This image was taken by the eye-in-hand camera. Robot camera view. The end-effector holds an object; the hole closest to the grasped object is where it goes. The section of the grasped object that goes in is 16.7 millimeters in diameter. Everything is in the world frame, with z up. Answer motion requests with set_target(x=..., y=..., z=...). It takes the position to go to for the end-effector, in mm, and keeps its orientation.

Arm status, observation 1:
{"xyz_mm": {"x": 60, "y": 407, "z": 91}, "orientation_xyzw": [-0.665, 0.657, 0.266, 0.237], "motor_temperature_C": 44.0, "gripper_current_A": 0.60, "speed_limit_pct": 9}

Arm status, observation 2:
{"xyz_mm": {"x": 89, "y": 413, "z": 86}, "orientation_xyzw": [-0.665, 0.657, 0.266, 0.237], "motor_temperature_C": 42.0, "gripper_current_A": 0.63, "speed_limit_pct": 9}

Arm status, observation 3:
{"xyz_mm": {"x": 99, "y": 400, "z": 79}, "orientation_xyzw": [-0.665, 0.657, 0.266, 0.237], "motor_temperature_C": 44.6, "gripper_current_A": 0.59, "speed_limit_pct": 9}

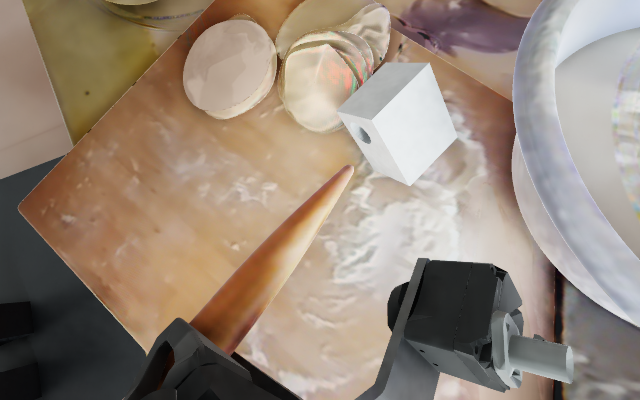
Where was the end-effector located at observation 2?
{"x": 89, "y": 413, "z": 86}

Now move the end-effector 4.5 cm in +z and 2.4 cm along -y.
set_target(x=99, y=376, z=124)
